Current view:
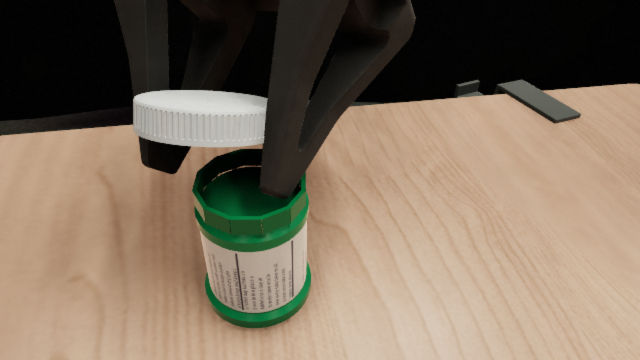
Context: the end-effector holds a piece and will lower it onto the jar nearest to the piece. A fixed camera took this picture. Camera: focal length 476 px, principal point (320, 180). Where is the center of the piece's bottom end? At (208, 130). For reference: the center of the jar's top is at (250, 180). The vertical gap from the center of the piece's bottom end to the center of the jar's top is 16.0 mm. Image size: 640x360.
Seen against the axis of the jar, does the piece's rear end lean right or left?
right

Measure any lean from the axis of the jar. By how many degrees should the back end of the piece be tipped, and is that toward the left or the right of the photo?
7.5°, toward the left.

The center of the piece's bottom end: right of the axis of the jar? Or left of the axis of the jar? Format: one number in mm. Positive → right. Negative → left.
-10.8

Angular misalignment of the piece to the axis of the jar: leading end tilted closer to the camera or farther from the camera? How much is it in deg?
21.4° closer

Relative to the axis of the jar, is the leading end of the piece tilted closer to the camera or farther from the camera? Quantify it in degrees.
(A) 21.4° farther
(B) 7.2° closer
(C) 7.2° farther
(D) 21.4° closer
D

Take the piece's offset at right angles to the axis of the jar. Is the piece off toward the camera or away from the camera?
away from the camera

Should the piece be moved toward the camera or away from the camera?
toward the camera
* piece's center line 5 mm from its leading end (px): (208, 113)
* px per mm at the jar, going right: 3.3
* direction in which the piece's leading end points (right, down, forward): [-0.08, 0.95, 0.29]
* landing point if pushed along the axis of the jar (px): (214, 173)
